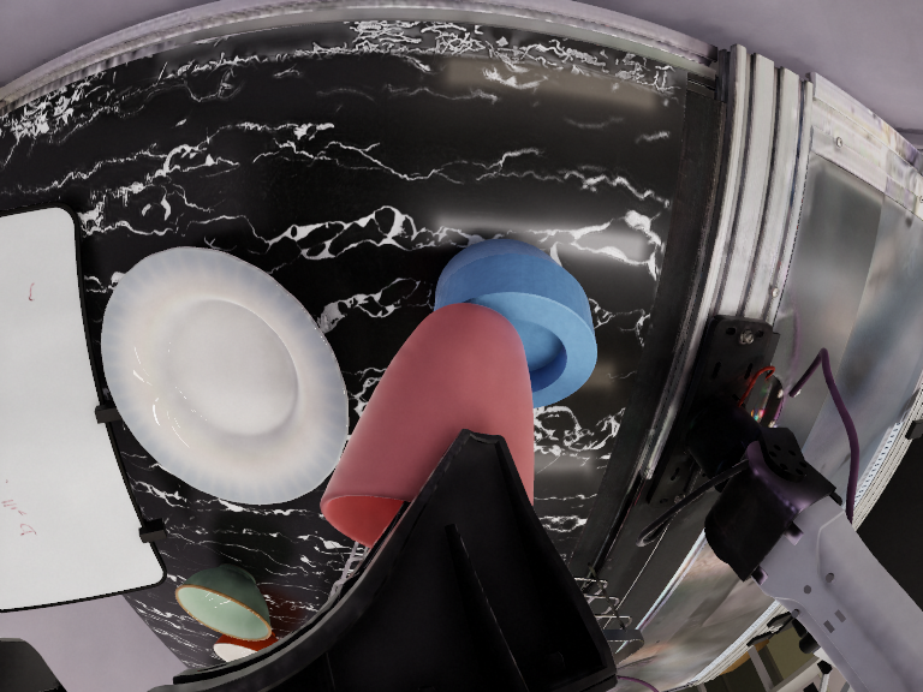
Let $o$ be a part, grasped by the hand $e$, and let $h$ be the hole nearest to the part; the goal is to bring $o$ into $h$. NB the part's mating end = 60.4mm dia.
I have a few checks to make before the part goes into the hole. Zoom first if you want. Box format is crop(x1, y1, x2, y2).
crop(300, 200, 640, 540)
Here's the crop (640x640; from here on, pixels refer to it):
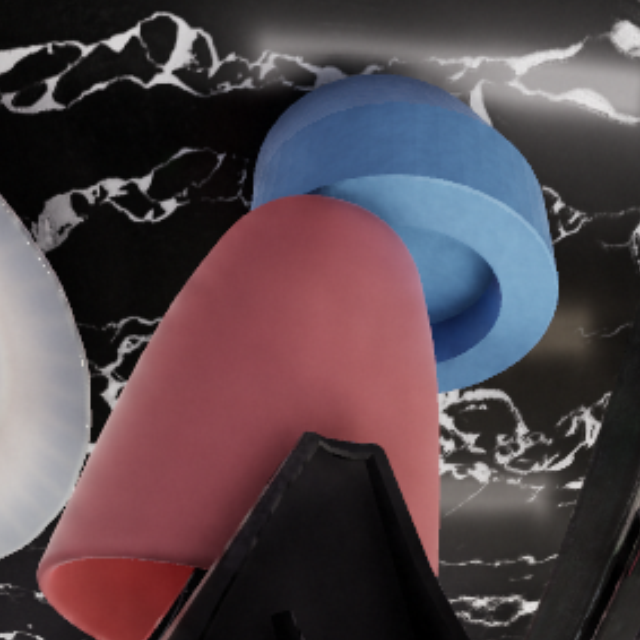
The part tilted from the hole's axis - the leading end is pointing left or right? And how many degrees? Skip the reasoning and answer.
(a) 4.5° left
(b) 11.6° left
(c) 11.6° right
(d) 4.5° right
d
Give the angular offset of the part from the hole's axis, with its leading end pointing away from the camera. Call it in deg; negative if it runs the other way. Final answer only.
+1.0
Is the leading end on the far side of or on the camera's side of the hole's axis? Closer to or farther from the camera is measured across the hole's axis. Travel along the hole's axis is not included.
Camera's side
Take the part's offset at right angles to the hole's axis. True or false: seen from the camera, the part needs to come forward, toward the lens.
False
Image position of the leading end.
(321, 264)
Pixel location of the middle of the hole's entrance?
(396, 304)
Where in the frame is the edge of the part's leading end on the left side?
(231, 252)
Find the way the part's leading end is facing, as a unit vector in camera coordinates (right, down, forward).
[0.18, -0.70, 0.69]
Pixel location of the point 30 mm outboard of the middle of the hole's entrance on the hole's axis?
(393, 388)
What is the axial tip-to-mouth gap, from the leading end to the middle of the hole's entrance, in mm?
1.9
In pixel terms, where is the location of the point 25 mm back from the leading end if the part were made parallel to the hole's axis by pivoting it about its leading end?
(312, 334)
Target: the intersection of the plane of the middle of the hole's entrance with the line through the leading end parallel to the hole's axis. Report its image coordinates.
(321, 259)
